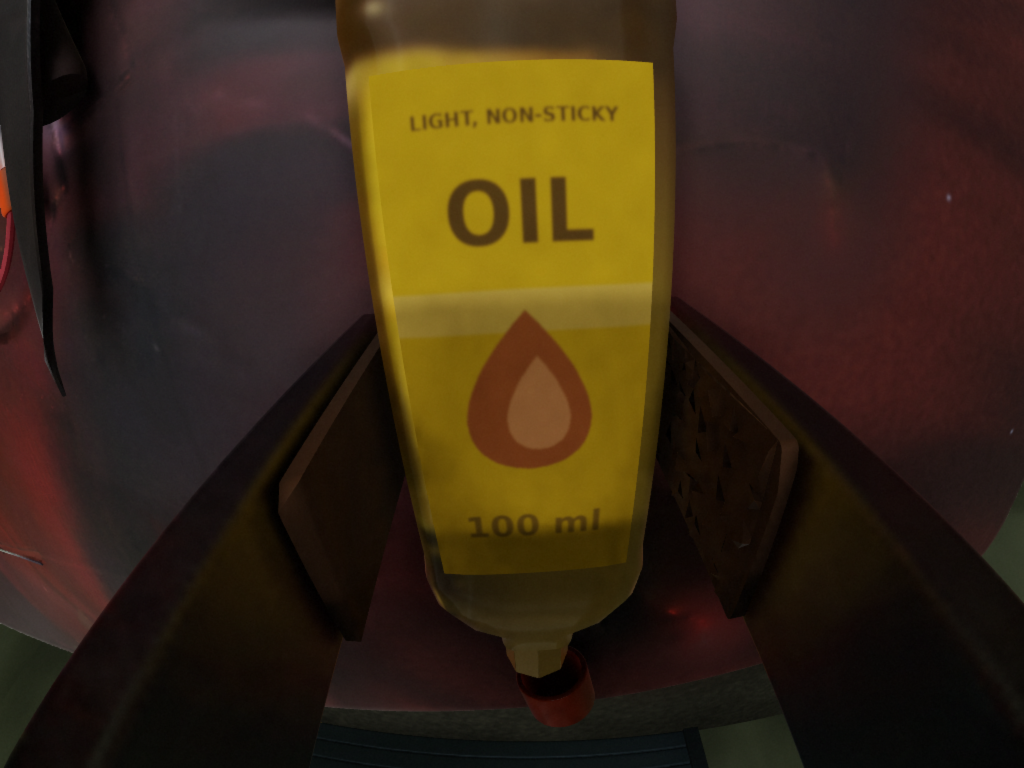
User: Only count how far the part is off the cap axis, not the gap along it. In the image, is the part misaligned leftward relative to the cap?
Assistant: Yes
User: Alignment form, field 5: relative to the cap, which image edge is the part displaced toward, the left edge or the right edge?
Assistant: Left edge
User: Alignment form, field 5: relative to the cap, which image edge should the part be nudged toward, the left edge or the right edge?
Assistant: Right edge
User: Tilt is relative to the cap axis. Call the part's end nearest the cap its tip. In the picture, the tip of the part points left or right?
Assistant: left
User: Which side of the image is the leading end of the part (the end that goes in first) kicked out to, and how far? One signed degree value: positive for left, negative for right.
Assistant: 10°
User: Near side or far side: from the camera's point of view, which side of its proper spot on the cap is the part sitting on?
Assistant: Near side
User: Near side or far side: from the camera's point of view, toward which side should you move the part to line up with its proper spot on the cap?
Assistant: Far side
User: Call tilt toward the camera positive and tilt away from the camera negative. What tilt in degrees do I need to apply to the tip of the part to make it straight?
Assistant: +6°
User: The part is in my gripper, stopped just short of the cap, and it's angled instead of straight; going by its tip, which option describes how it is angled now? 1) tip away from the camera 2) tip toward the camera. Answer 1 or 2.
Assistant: 1
